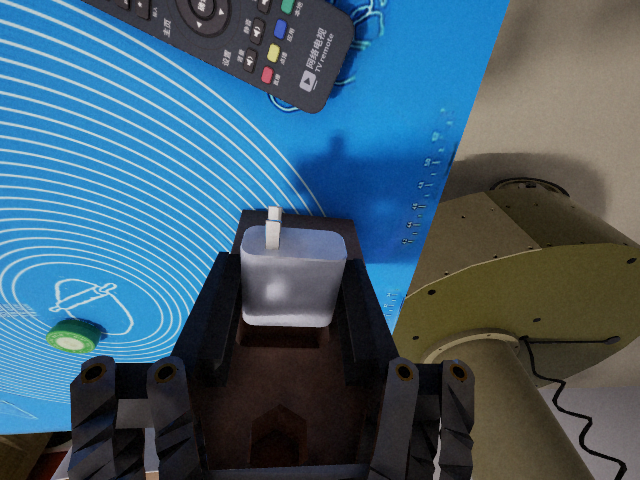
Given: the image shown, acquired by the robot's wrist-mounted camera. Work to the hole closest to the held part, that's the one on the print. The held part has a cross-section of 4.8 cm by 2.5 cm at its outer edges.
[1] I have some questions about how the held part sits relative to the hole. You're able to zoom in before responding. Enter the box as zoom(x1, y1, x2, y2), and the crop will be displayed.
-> zoom(210, 190, 400, 380)
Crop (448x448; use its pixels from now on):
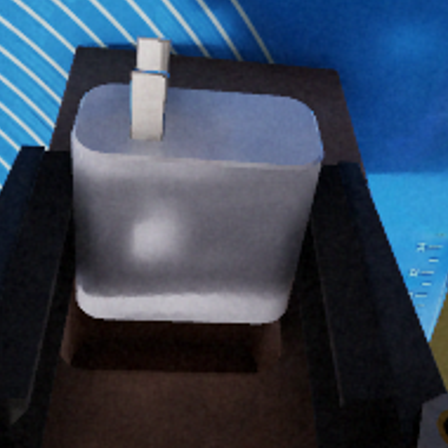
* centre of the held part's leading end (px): [185, 278]
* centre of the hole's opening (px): [173, 318]
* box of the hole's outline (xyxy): [51, 267, 284, 374]
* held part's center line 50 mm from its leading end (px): [203, 101]
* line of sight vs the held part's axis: 42°
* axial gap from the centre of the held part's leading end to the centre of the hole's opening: 2 mm
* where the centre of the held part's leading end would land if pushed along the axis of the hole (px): [184, 282]

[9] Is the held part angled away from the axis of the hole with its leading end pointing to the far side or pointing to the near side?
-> near side

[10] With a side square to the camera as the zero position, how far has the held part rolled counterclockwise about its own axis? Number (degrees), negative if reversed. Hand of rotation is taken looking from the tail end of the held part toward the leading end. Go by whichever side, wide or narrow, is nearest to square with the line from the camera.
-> 3

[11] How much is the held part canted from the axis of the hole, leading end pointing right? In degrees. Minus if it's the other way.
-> 1

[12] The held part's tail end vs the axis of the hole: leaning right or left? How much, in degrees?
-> left, 1°

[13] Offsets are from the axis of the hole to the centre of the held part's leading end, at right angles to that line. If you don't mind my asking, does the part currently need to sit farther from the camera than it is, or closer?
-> closer

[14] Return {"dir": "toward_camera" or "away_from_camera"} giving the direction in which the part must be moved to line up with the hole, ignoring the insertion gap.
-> {"dir": "toward_camera"}

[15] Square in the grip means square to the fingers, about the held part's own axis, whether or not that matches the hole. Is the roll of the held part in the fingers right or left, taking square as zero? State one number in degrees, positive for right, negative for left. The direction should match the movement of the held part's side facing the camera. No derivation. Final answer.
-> 0
